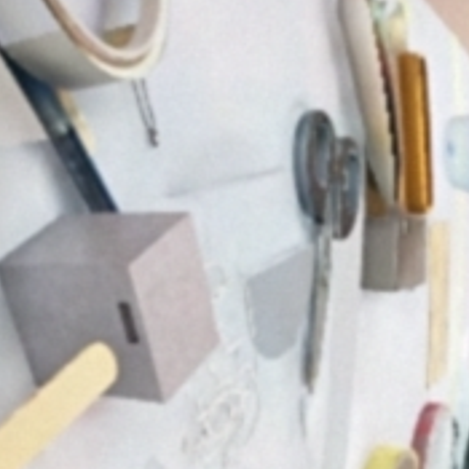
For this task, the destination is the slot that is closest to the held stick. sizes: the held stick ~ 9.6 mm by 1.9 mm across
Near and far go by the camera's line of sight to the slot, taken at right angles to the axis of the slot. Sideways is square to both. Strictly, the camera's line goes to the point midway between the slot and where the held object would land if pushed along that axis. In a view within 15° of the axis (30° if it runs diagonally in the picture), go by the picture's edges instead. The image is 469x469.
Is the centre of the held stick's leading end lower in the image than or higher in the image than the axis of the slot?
Lower
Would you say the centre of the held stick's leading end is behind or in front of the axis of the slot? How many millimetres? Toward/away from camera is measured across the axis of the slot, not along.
2.5 mm behind
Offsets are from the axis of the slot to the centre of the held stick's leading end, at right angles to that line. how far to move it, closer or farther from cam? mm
closer, 2.5 mm
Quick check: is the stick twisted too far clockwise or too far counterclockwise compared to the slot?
counterclockwise
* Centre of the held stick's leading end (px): (109, 355)
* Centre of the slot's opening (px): (128, 322)
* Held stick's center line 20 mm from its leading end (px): (58, 403)
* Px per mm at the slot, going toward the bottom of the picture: 4.4
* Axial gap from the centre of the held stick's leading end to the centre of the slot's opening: 9.3 mm
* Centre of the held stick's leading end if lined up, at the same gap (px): (107, 343)
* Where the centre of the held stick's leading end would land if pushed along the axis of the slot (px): (130, 335)
